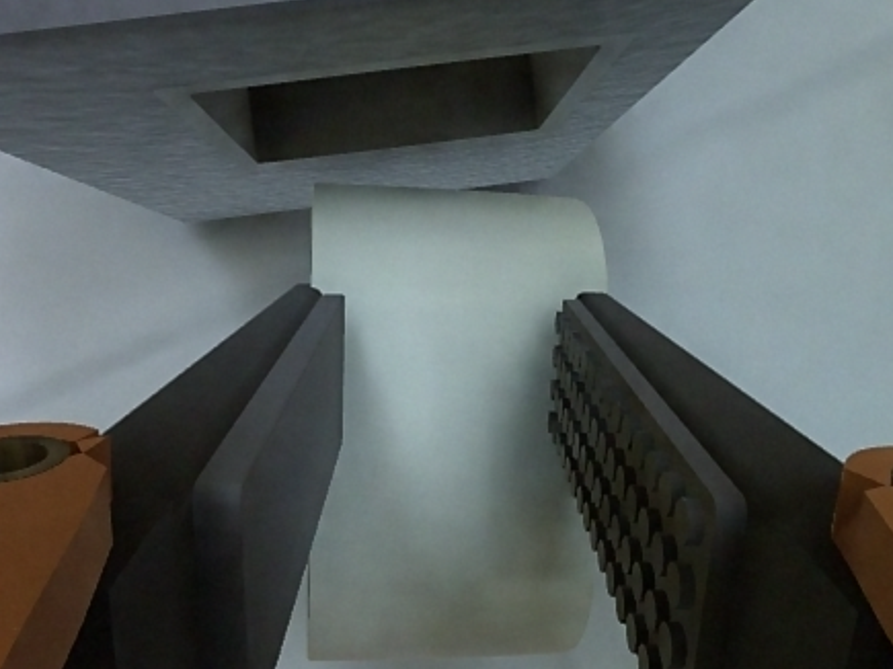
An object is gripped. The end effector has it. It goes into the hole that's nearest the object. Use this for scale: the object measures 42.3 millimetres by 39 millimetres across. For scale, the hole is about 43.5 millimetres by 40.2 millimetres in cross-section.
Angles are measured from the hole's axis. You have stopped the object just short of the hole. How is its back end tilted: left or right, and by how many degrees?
Left, 9°
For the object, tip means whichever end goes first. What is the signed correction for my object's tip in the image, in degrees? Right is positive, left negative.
-9°
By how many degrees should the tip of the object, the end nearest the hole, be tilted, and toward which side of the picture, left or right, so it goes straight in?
9° to the left
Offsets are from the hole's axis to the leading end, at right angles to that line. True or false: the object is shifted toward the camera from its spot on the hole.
False
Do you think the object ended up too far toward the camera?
No
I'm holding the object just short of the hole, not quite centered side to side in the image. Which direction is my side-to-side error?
Rightward.
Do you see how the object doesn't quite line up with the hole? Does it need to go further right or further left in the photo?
It needs to go further left.
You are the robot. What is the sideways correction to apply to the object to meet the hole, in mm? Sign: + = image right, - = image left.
-5 mm
